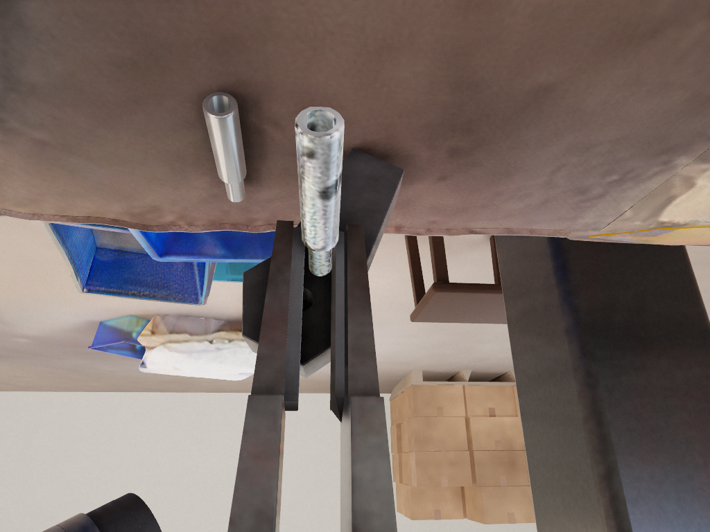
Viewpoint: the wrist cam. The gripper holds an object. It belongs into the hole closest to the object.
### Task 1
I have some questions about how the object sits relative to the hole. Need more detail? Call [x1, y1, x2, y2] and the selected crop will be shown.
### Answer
[240, 170, 410, 340]
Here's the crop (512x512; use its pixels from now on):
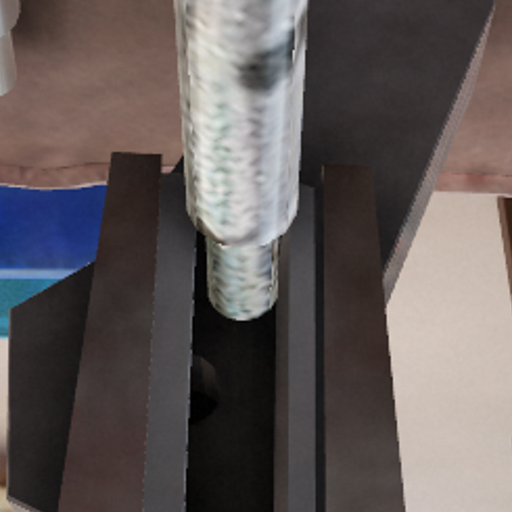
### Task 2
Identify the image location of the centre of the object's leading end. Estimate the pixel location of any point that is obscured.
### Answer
[242, 293]
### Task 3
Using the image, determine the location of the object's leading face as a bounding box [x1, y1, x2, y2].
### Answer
[209, 265, 276, 323]
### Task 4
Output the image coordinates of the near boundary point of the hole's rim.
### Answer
[185, 426]
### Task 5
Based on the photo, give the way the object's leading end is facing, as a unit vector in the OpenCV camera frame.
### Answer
[-0.06, 0.53, 0.84]
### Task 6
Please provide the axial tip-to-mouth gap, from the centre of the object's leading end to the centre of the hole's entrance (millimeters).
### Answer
4.4 mm
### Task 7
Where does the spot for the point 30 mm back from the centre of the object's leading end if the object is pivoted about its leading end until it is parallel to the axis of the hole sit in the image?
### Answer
[235, 124]
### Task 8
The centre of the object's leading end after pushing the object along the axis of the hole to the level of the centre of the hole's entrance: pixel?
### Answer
[243, 312]
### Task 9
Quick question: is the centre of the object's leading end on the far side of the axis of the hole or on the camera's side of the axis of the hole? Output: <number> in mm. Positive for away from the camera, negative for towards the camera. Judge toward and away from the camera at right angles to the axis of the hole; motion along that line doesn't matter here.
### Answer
+6.8
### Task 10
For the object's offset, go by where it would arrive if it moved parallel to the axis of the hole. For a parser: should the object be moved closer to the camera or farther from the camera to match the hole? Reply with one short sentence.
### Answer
It should be moved closer to the camera.
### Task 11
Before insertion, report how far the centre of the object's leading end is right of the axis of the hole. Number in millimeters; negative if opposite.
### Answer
+6.3
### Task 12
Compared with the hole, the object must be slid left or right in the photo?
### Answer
Left
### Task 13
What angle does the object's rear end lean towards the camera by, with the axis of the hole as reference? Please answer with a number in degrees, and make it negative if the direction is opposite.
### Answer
-9
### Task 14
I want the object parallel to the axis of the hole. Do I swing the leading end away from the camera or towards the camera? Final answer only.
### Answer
away
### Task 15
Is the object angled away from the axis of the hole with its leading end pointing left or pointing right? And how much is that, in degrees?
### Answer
left, 2°
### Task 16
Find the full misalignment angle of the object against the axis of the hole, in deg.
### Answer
9°
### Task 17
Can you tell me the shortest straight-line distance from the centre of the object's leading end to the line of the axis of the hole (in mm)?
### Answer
9.3 mm
